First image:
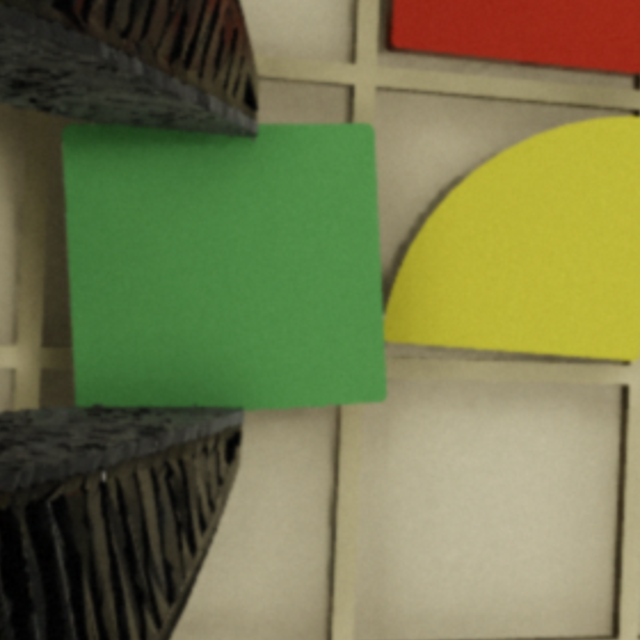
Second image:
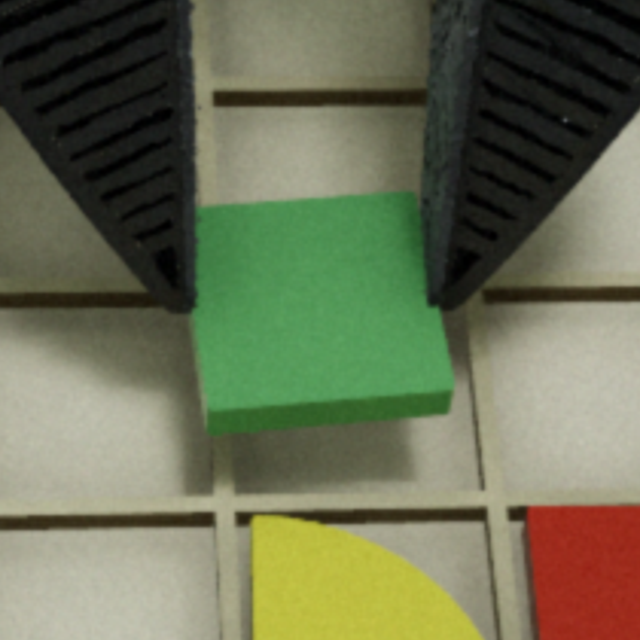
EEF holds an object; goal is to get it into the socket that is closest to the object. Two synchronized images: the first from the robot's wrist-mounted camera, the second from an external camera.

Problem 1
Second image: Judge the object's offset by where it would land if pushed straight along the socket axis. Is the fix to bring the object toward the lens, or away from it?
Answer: Away from the lens, 2 mm.
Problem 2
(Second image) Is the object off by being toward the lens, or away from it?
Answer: Toward the lens, 2 mm.
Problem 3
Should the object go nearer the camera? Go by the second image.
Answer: No
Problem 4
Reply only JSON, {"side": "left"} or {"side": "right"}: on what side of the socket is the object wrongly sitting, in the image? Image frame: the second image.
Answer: {"side": "left"}
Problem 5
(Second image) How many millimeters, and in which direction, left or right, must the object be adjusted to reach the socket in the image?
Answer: 5 mm, right
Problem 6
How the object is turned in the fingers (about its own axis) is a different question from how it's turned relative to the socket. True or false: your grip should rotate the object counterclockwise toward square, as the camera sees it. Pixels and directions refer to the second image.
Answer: False
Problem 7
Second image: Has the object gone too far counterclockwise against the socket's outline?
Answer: Yes
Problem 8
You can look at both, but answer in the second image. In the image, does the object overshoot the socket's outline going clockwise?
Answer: No.
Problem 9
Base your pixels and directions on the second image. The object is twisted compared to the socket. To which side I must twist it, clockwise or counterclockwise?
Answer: Clockwise
